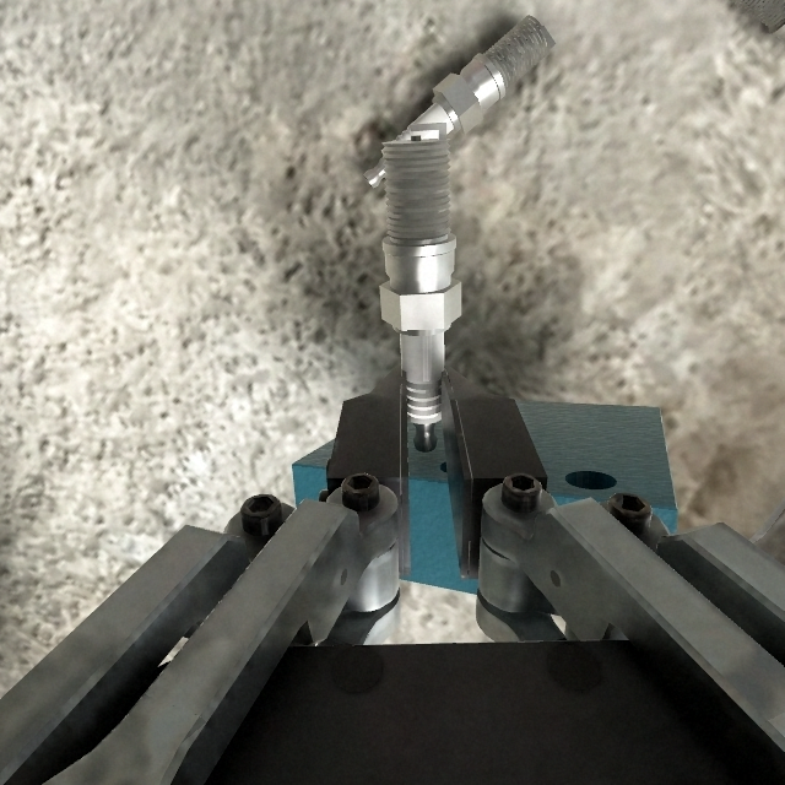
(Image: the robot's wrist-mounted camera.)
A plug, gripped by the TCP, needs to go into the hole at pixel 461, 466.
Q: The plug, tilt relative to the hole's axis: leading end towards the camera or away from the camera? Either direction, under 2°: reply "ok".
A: Away

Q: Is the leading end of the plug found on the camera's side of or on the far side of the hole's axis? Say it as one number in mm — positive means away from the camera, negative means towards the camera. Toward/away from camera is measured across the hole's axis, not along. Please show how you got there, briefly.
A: Leading end at [425, 446], hole at [461, 466]
Gap along the axis ≈ 3.2 mm
Pushed straight in, it lands at [425, 457]
Its miss has a component of 10.0 px away from the camera
Scale that way ≈ 1.36 px/mm
Offset = 10.0 / 1.36 = 7.4 mm
=> +7.4

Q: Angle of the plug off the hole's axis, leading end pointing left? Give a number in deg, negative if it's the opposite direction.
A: +1

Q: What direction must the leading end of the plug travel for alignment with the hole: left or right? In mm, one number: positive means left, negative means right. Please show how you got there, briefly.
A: Leading end at [425, 446], hole at [461, 466]
Gap along the axis ≈ 3.2 mm
Pushed straight in, it lands at [425, 457]
Its miss has a component of 35.4 px left
Scale that way ≈ 3.89 px/mm
Offset = 35.4 / 3.89 = 9.1 mm
=> -9.1

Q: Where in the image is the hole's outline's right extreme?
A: [484, 466]

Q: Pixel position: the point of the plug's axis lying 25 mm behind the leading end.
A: [422, 360]

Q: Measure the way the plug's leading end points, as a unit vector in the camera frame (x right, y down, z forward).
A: [0.06, 0.88, 0.47]
